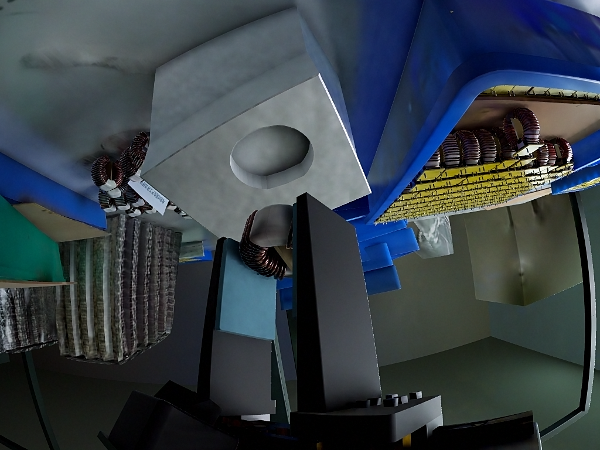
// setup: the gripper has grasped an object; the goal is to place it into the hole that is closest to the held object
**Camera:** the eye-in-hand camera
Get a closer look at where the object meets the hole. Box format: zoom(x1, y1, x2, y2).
zoom(170, 90, 400, 320)
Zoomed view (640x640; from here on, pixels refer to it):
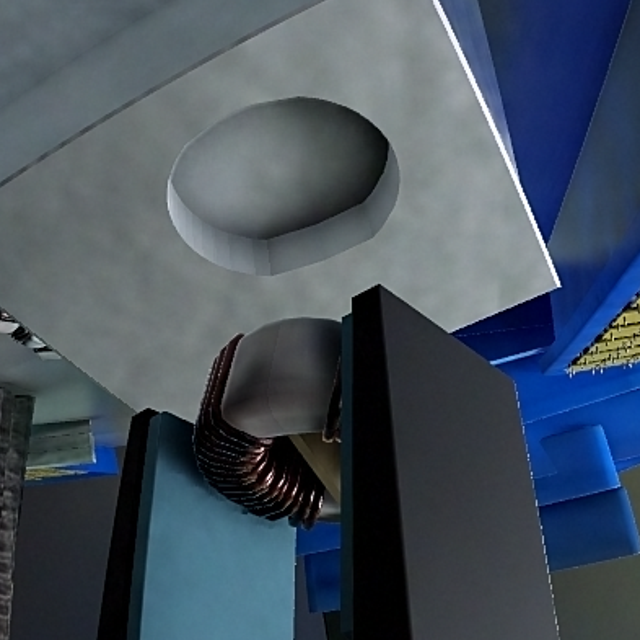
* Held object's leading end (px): [332, 384]
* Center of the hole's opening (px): [284, 194]
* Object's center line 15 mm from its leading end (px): [320, 469]
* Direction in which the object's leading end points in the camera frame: [0.10, -0.79, 0.61]
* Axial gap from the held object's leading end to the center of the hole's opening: 38.8 mm
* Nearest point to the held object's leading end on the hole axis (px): [313, 368]
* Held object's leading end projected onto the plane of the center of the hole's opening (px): [301, 211]
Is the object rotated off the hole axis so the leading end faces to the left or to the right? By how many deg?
Right, 15°
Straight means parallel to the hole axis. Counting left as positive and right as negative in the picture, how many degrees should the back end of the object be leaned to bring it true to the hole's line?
-15°
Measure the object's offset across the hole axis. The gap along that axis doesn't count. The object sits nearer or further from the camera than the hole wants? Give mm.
Further, 4.8 mm.
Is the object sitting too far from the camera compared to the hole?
Yes
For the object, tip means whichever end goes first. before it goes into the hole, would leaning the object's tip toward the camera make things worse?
no
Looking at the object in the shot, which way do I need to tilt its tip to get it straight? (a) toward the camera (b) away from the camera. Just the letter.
a
